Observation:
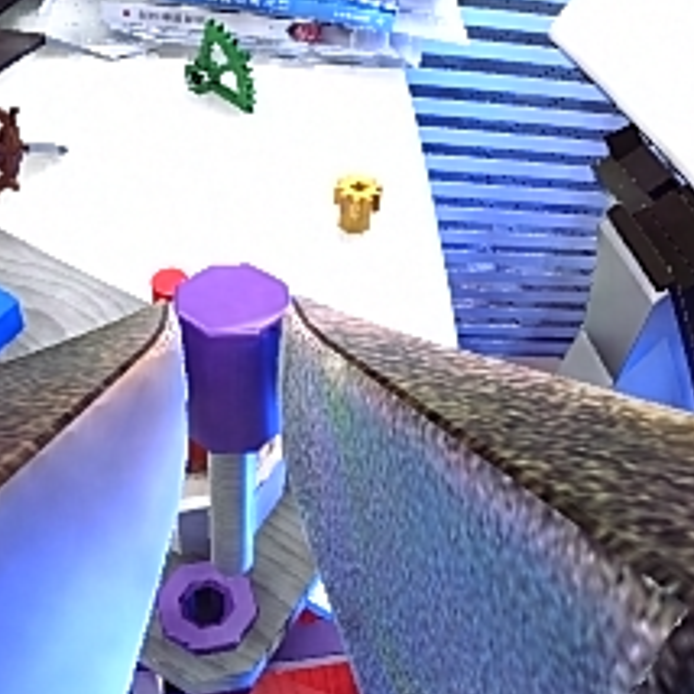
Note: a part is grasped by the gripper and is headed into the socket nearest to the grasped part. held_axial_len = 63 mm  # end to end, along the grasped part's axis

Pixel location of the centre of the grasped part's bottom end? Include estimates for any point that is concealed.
(231, 568)
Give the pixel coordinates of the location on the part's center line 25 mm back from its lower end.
(231, 488)
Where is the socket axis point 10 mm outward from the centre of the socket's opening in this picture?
(205, 582)
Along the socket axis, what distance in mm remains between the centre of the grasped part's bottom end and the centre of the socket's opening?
9.6 mm
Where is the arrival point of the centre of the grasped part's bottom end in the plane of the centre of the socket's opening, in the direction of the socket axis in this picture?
(230, 589)
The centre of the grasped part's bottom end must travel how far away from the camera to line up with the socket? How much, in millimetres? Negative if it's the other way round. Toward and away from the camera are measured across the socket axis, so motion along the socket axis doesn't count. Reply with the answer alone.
-2.9
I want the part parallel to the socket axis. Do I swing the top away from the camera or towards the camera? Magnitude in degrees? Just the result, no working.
5 degrees towards
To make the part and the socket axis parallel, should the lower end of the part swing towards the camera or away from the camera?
away
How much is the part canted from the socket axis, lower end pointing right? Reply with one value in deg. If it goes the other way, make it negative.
0
